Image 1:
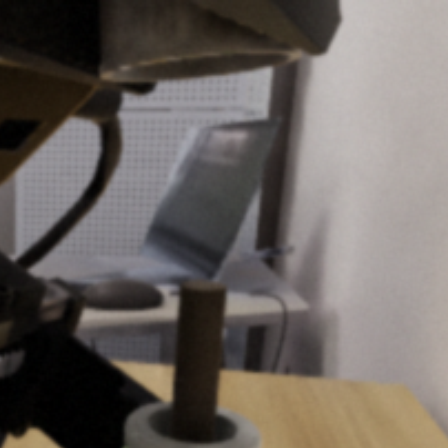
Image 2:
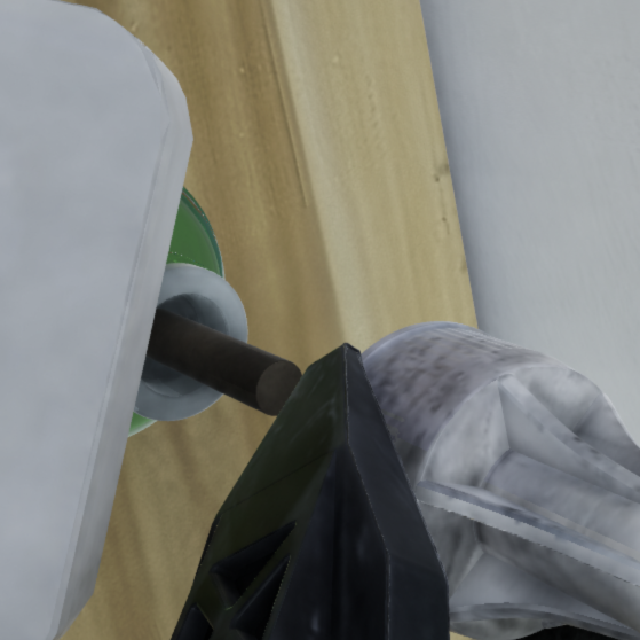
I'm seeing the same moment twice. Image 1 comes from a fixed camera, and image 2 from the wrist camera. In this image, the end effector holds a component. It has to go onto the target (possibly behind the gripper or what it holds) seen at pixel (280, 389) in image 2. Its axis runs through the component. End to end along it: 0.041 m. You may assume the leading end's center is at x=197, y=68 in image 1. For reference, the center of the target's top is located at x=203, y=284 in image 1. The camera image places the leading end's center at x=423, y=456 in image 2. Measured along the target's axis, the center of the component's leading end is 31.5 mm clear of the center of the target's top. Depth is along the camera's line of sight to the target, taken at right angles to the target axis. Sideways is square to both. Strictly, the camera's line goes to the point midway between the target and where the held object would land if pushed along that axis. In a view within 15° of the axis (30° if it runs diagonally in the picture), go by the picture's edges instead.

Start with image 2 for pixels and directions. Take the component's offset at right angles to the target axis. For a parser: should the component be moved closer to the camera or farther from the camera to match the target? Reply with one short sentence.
It should be moved farther from the camera.

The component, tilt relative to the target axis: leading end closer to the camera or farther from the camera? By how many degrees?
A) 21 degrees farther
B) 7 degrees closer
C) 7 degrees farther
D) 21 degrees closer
C

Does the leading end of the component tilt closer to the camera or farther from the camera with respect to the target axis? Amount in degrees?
farther, 7 degrees

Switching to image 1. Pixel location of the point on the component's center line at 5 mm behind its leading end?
x=196, y=32

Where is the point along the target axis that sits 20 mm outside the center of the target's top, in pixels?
x=213, y=151

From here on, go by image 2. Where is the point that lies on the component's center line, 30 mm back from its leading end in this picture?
x=621, y=546

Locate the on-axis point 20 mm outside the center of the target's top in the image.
x=382, y=436

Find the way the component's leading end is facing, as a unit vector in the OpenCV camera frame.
[-0.58, -0.10, 0.81]

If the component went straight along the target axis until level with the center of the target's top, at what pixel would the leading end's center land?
x=254, y=377

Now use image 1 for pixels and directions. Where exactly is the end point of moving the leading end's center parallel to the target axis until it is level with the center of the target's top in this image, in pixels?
x=181, y=278
